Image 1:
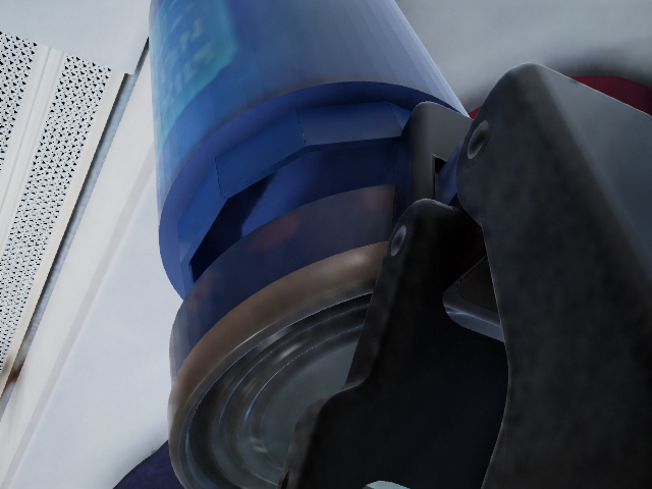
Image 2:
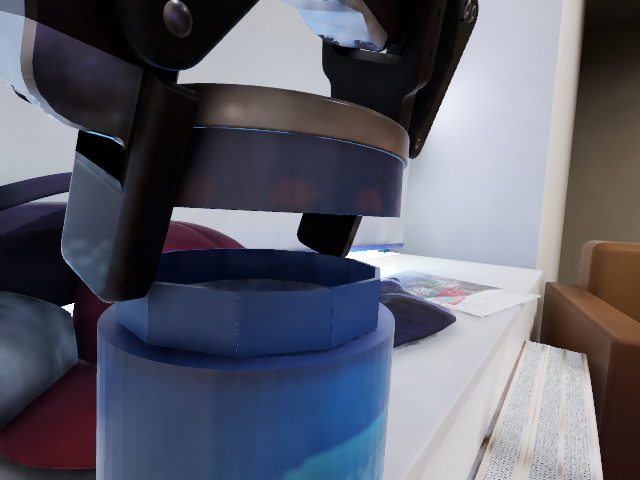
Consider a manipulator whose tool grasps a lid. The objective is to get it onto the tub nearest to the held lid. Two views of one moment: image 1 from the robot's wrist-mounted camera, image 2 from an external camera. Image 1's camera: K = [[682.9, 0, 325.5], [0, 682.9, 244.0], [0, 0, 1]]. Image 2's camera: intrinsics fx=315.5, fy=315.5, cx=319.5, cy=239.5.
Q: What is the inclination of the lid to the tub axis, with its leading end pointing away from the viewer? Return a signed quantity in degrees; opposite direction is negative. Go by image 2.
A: 0
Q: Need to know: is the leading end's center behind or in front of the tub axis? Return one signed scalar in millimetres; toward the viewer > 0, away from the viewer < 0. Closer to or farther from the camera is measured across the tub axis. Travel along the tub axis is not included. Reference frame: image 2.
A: -3.1
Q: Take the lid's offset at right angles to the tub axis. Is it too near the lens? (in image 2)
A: No
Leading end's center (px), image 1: [365, 336]
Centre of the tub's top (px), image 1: [346, 274]
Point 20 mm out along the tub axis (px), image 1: [371, 352]
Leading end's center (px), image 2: [265, 211]
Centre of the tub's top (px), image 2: [262, 261]
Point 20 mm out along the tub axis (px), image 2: [264, 187]
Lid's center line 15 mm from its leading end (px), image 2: [267, 156]
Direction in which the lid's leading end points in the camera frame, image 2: [-0.05, 1.00, 0.08]
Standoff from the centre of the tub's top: 13.7 mm
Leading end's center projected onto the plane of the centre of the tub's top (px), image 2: [264, 259]
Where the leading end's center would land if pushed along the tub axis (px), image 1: [348, 284]
